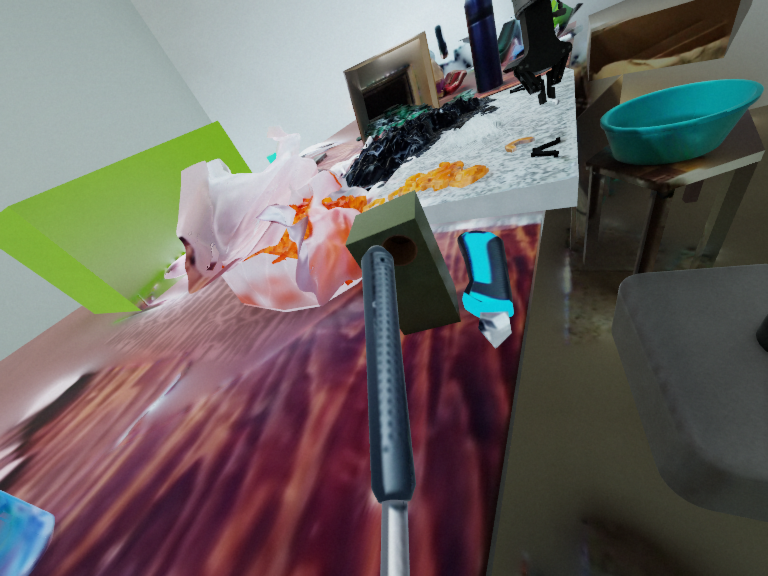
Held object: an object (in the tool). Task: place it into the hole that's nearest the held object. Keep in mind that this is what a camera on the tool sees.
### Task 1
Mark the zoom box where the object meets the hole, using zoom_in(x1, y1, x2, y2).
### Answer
zoom_in(270, 210, 440, 380)
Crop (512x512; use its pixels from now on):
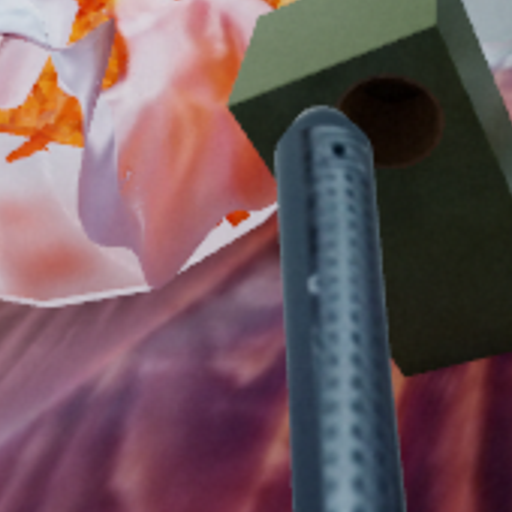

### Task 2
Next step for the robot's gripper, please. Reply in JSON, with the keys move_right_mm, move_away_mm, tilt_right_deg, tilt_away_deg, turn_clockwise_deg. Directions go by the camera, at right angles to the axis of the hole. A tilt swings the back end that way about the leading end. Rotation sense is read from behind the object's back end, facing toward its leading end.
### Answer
{"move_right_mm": 15.8, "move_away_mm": -1.9, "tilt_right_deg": -8, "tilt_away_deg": -5, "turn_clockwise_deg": 0}

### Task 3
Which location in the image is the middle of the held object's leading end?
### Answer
[322, 128]

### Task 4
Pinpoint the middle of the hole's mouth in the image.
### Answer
[387, 123]

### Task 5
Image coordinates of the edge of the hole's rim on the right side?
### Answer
[439, 130]

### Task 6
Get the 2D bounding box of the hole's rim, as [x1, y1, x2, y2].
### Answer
[336, 77, 439, 165]

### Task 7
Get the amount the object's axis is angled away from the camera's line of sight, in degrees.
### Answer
39°

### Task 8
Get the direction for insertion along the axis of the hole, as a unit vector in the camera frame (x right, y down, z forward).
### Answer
[0.09, -0.65, 0.75]

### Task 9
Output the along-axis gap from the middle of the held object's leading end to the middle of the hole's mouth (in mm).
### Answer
3 mm

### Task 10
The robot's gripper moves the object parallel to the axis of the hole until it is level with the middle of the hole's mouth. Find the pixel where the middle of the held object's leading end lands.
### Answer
[323, 121]
